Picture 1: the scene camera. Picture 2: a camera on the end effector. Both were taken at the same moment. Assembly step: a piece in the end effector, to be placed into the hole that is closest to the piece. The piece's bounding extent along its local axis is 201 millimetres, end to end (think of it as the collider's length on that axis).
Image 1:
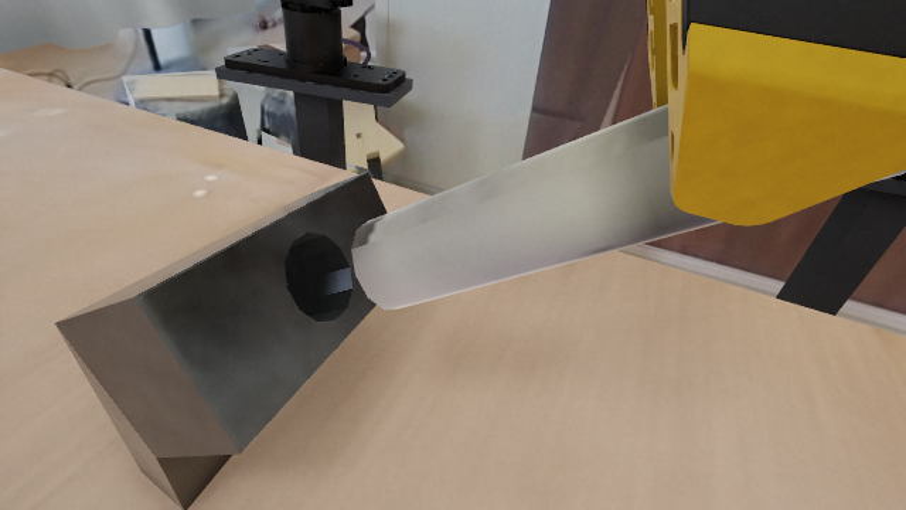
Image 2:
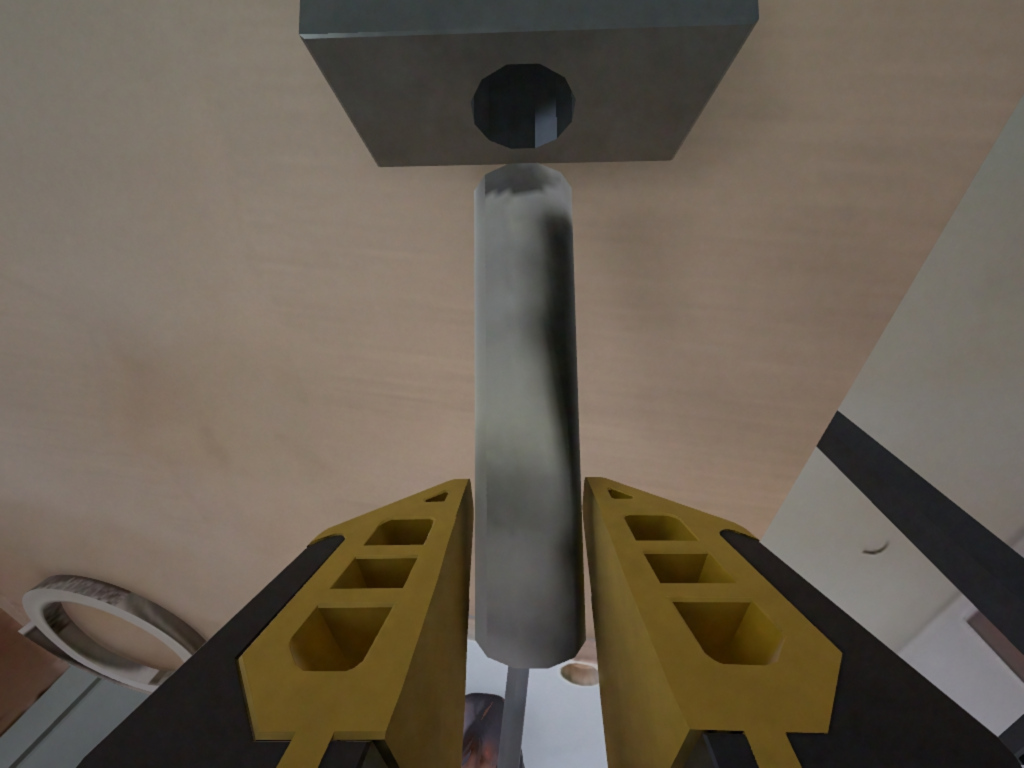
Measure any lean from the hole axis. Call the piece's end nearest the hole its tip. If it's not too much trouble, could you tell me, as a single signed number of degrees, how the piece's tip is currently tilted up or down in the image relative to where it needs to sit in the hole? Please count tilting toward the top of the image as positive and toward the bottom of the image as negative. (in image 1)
-2°
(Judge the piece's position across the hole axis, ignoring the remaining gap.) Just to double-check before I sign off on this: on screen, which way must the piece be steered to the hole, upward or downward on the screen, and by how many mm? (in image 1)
Upward, 2 mm
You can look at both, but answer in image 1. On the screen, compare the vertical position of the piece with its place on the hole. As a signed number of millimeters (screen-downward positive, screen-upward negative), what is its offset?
+2 mm
